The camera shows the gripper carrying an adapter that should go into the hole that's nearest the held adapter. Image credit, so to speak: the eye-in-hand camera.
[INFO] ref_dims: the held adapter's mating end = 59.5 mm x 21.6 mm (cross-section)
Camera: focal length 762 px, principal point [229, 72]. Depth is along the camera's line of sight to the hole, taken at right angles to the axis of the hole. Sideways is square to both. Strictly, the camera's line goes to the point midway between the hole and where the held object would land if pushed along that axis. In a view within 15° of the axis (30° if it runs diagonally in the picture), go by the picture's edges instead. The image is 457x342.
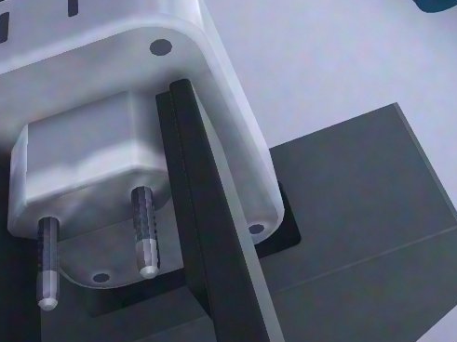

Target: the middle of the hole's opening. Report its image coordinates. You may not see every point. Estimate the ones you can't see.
[187, 246]

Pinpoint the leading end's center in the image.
[183, 235]

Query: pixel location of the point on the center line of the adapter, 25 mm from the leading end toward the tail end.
[150, 185]

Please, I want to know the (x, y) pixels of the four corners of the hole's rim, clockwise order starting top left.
[81, 249], [280, 177], [303, 243], [88, 320]

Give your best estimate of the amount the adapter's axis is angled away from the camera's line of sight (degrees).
36

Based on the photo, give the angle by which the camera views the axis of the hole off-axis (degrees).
35

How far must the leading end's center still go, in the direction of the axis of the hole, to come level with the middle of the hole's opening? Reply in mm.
3 mm

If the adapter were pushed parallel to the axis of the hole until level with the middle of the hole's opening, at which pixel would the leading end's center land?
[186, 240]

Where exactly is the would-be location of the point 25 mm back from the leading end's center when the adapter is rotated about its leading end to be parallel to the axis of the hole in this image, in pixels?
[152, 185]

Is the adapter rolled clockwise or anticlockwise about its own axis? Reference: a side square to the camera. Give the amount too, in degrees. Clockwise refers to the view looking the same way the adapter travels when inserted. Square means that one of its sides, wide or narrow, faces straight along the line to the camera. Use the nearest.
21 deg clockwise

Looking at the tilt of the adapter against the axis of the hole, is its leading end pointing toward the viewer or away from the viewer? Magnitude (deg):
1 deg toward

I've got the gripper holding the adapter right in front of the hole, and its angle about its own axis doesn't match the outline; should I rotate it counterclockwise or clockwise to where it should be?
Rotate it 4° counterclockwise.

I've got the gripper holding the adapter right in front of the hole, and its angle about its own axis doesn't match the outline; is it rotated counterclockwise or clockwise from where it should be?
It's rotated 4° clockwise from where it should be.

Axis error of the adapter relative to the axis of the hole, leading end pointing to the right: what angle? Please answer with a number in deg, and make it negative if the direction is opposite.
+1

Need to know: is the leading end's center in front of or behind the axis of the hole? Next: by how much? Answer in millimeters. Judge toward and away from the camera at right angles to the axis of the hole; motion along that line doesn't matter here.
2 mm behind

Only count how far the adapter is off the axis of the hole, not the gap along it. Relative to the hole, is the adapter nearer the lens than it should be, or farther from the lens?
Farther
